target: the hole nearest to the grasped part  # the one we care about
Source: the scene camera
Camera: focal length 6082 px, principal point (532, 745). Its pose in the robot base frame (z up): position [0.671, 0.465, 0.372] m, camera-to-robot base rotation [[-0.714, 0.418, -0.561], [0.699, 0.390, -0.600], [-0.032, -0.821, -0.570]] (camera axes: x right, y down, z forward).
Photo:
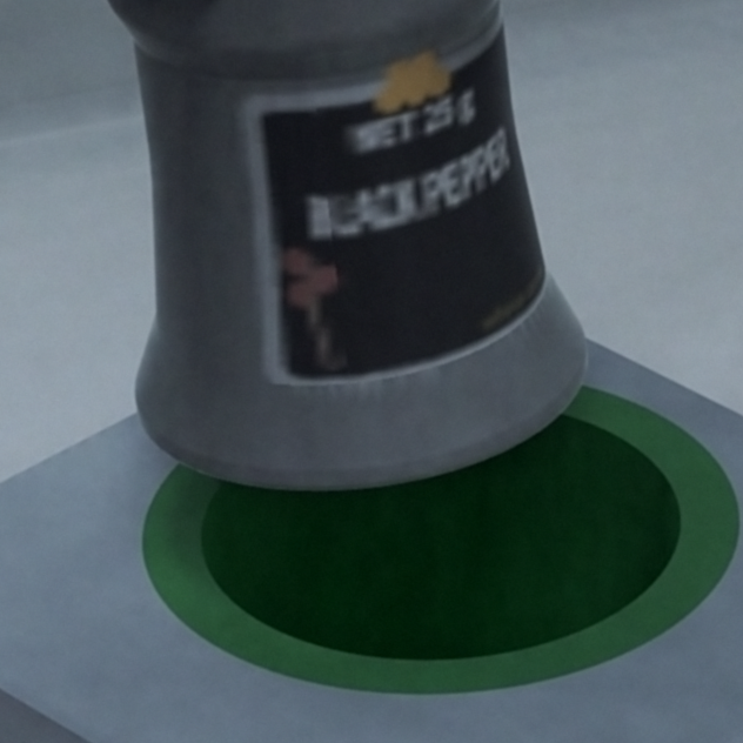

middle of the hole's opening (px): (440, 525)
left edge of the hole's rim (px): (200, 538)
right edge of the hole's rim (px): (680, 513)
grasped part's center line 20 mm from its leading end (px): (339, 201)
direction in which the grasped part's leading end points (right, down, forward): [0.10, 0.86, 0.50]
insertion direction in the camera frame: [0.03, 0.82, 0.57]
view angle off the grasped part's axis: 64 degrees
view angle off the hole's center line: 57 degrees
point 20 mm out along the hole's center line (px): (432, 351)
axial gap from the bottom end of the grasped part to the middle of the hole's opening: 14.8 mm
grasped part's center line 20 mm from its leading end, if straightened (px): (353, 209)
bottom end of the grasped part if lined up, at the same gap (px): (434, 398)
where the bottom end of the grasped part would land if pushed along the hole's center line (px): (370, 515)

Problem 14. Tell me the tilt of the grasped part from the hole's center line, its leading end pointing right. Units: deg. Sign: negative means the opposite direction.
4

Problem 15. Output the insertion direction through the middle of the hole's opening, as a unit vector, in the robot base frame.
[0.00, 0.00, -1.00]

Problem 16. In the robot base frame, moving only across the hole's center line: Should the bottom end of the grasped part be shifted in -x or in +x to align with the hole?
-x

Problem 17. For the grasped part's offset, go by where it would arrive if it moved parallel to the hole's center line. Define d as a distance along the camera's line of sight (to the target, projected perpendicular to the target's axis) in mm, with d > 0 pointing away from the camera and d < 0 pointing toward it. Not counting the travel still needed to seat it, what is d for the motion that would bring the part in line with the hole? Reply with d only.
-2.6

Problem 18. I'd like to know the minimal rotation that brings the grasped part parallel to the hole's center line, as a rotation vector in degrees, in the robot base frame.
[-6, 1, 0]

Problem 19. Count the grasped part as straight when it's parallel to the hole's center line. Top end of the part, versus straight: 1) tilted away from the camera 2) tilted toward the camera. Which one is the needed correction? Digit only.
2

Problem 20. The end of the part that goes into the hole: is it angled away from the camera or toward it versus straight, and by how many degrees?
Toward the camera, 5°
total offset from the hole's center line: 7.4 mm
